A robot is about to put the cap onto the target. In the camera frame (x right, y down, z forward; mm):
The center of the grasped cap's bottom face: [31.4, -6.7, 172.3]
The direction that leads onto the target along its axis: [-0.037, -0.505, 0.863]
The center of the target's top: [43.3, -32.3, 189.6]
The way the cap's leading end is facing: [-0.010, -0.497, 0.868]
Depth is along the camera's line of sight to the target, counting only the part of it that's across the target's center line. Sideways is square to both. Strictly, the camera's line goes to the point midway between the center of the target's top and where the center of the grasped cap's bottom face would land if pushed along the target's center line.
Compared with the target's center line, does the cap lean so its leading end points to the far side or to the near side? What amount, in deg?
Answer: far side, 1°
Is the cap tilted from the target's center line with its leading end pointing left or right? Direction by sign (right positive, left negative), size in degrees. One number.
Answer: +1
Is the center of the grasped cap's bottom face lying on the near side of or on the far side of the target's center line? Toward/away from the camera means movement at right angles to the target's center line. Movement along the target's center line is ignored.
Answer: far side
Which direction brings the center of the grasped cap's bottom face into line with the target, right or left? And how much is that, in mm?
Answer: right, 17.8 mm
